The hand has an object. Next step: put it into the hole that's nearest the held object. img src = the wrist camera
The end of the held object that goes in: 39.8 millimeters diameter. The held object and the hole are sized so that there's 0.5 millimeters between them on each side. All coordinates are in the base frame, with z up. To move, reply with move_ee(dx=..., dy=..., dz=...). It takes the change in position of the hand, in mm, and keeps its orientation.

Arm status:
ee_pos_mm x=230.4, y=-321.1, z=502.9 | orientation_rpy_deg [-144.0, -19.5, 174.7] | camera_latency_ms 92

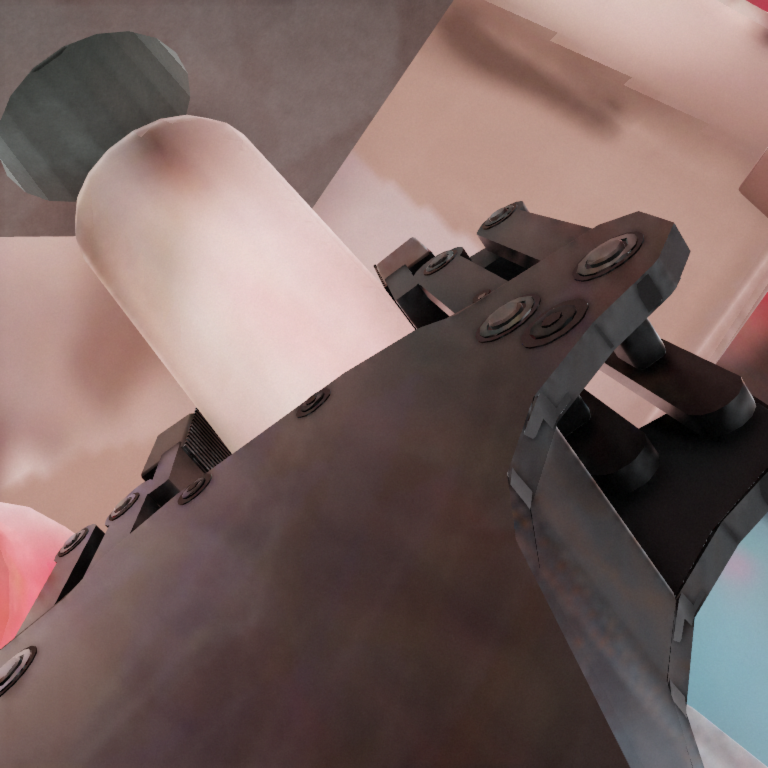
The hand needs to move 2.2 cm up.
move_ee(dx=0.0, dy=0.0, dz=22.0)

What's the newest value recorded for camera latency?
92 ms
